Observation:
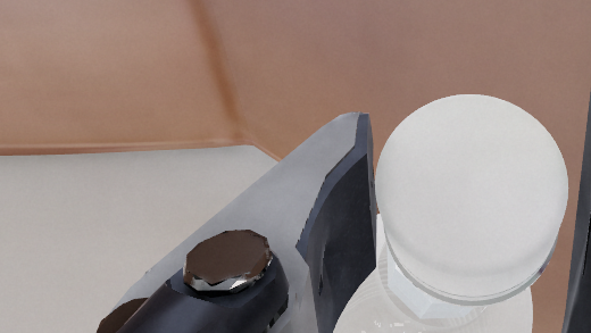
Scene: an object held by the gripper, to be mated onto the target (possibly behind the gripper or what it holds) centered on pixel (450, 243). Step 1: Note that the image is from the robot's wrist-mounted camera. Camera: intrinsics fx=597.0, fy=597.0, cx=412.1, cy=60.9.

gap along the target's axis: 19.2 mm
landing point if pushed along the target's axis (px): (452, 243)
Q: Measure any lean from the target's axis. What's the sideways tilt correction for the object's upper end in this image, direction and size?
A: Right, 12°
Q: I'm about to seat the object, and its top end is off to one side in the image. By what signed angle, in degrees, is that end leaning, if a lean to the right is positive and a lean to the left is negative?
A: -12°
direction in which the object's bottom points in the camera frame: [0.09, 0.54, 0.84]
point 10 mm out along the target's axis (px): (459, 229)
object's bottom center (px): (469, 215)
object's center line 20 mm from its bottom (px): (469, 175)
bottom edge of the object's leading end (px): (474, 307)
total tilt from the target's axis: 12°
